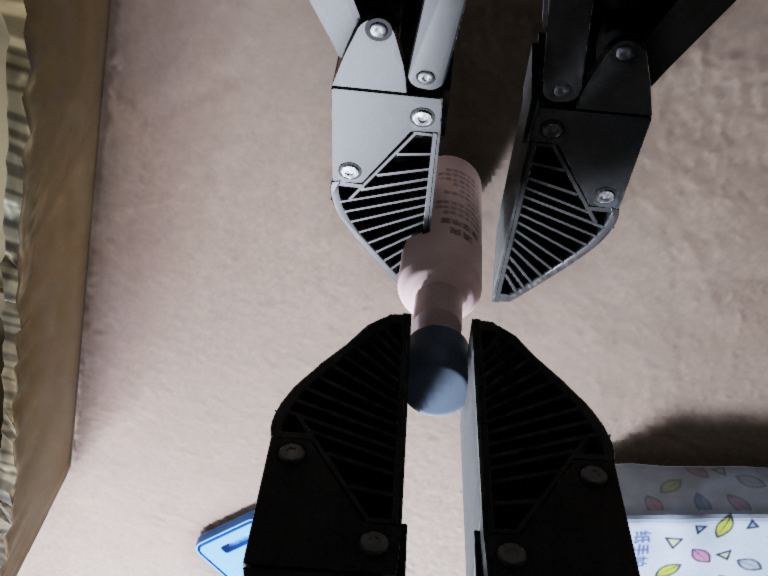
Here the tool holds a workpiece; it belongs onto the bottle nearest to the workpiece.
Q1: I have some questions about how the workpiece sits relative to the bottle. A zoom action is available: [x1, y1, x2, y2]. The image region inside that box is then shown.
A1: [370, 320, 500, 450]
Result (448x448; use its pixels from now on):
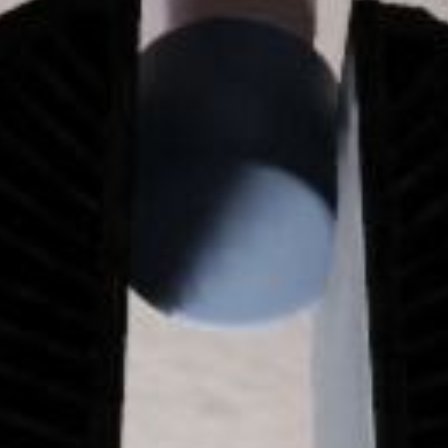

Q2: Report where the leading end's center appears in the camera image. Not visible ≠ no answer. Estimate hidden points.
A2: (229, 102)

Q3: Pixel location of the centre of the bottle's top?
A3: (229, 29)

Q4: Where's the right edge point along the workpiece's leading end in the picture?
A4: (343, 107)

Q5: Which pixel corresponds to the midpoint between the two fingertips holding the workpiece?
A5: (229, 150)

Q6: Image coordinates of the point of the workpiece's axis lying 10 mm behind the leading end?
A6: (229, 195)

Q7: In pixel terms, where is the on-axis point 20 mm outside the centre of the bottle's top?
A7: (217, 220)

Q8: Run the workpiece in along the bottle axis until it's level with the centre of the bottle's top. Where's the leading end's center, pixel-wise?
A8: (231, 75)

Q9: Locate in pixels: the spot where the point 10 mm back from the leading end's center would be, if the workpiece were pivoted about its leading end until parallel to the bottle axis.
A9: (223, 196)

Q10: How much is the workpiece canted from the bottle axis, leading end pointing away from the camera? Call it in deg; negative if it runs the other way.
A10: 1

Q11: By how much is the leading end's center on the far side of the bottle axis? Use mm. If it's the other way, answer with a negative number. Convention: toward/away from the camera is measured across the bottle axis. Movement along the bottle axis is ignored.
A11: 3.8

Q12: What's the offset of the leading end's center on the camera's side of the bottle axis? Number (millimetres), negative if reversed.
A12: -3.8

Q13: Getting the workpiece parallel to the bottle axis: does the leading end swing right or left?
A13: right

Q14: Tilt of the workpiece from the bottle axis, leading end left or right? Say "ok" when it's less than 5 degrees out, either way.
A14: ok

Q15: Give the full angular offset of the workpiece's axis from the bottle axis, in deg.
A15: 2
